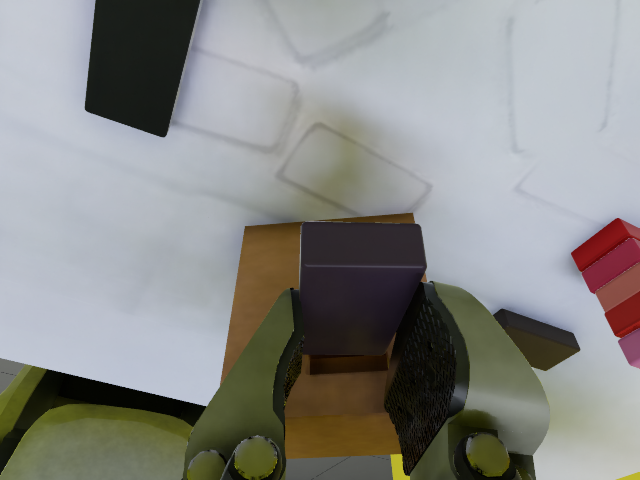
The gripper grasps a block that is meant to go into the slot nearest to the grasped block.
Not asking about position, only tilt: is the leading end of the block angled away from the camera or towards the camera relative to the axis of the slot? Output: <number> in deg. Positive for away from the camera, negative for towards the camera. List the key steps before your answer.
Leading end at (340, 337)
50 mm back along its center line: (358, 263)
If it were straight, that would be at (326, 233)
The difference has a component of 30.2 px towards the camera
At about 2.84 px/mm, that's 30.2 / 2.84 = 10.6 mm
Its back end leans asin(10.6 / 50) = 12° that way, so its leading end points away from the camera
Answer: 12

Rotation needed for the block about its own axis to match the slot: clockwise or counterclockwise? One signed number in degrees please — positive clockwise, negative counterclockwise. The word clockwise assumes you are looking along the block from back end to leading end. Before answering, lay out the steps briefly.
Across its leading end, its midline runs from (297, 337) to (383, 338)
Matched to the slot, that would run from (297, 337) to (383, 338)
So it's rolled about 0°
Answer: 0

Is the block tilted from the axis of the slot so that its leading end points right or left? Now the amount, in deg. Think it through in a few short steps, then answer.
Leading end at (340, 337)
50 mm back along its center line: (358, 263)
If it were straight, that would be at (326, 233)
The difference has a component of 27.5 px right
At about 3.91 px/mm, that's 27.5 / 3.91 = 7.0 mm
Its back end leans asin(7.0 / 50) = 8° that way, so its leading end points left
Answer: left, 8 degrees

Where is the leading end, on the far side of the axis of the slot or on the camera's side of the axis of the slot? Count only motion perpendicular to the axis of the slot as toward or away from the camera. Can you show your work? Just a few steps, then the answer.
Leading end at (340, 337), slot at (346, 355)
Gap along the axis ≈ 18.0 mm
Pushed straight in, it lands at (344, 364)
Its miss has a component of 9.2 px towards the camera
Scale that way ≈ 2.43 px/mm
Offset = 9.2 / 2.43 = 3.8 mm
Answer: camera's side

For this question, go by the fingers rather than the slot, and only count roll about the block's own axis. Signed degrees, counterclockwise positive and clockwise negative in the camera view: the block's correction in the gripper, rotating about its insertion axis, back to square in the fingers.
-2°

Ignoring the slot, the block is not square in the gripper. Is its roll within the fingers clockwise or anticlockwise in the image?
Anticlockwise
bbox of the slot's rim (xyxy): [304, 336, 390, 375]
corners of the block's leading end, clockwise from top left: (297, 319), (382, 320), (385, 356), (297, 355)
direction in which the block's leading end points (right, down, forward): [-0.05, 0.54, 0.84]
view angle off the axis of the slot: 31 degrees
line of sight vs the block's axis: 22 degrees
